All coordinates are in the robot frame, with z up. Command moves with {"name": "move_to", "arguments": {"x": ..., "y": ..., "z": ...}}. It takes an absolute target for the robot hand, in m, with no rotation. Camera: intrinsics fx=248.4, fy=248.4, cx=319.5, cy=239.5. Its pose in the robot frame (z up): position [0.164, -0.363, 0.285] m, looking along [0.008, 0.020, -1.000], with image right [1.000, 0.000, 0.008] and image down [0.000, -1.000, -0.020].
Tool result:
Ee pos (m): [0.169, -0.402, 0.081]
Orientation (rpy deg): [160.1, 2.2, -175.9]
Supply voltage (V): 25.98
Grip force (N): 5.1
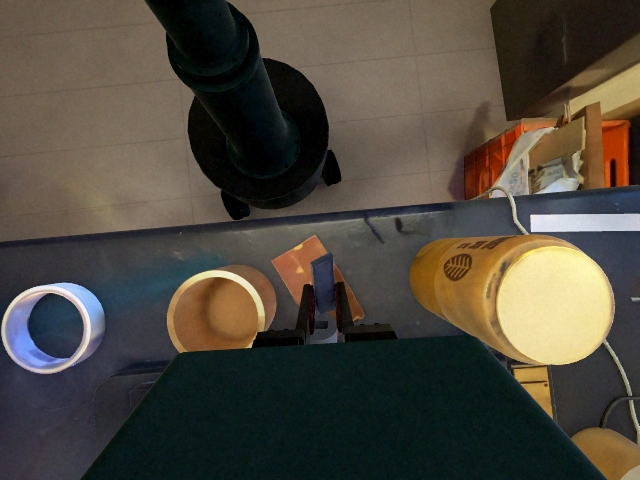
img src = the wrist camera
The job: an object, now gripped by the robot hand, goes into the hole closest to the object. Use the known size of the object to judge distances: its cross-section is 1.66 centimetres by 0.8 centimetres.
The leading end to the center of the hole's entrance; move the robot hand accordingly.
{"name": "move_to", "arguments": {"x": 0.162, "y": -0.419, "z": 0.067}}
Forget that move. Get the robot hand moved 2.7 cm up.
{"name": "move_to", "arguments": {"x": 0.169, "y": -0.402, "z": 0.108}}
